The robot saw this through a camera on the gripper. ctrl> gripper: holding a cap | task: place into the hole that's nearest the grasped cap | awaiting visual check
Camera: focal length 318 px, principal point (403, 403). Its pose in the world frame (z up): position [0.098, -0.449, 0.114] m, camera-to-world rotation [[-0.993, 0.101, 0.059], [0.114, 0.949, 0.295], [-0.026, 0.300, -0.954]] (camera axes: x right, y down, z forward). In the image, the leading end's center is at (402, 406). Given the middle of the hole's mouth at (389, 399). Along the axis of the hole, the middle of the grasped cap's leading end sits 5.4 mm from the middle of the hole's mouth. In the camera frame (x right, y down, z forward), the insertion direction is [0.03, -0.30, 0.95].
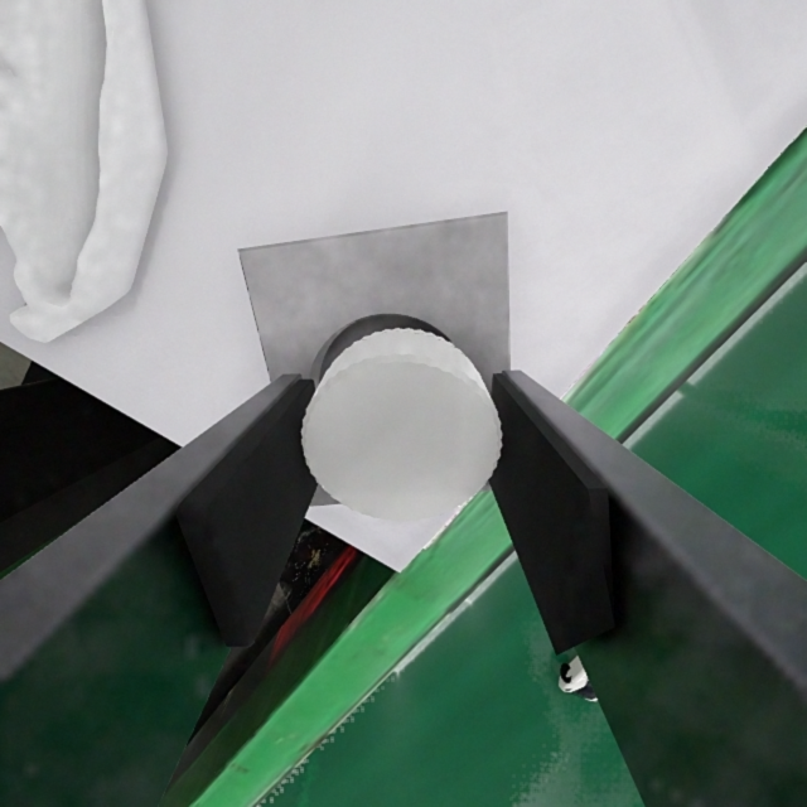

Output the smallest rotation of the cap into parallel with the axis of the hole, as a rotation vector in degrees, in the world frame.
[10, 0, 0]
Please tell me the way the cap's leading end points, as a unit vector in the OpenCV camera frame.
[0.01, -0.46, 0.89]
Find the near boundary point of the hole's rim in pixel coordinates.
(403, 314)
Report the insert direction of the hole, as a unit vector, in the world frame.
[0.00, 0.00, -1.00]
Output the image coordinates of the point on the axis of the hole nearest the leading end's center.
(388, 406)
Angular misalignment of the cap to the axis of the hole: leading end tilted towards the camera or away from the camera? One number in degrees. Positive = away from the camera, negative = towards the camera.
-9
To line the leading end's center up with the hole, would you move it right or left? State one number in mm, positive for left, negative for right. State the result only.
3
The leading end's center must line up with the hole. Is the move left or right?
Left
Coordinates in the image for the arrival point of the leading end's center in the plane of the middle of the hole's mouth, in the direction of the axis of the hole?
(403, 400)
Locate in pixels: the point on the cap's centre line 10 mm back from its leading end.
(402, 428)
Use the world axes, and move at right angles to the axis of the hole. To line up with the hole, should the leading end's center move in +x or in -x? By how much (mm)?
3 mm +x
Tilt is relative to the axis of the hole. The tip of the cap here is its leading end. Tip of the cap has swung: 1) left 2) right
1
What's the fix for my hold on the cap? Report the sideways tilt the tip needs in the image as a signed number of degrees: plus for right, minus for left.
2°
